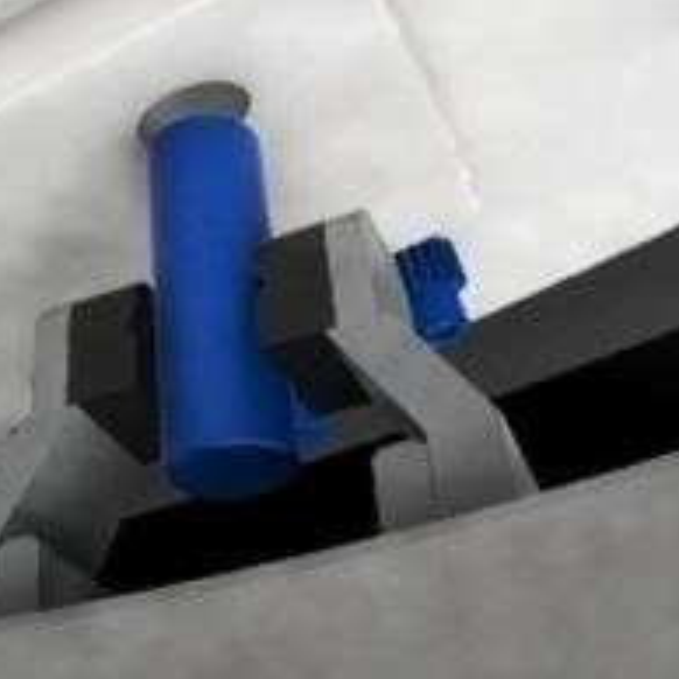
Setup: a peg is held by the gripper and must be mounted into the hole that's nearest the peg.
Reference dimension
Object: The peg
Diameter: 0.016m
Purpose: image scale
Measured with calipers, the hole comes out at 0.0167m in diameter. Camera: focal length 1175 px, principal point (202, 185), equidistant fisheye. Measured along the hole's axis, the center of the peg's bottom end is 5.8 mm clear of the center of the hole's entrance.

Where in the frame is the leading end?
(203, 151)

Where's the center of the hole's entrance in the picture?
(194, 118)

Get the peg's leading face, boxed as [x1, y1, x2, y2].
[145, 112, 260, 187]

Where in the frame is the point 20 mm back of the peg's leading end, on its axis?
(213, 268)

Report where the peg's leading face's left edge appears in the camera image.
(147, 162)

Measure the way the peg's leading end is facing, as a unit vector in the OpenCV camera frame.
[-0.07, -0.78, 0.63]

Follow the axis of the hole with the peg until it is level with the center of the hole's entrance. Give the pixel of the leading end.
(191, 117)

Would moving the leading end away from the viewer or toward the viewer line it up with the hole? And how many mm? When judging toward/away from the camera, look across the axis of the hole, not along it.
0.4 mm away

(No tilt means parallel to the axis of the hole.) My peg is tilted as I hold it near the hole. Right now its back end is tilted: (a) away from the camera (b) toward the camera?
b
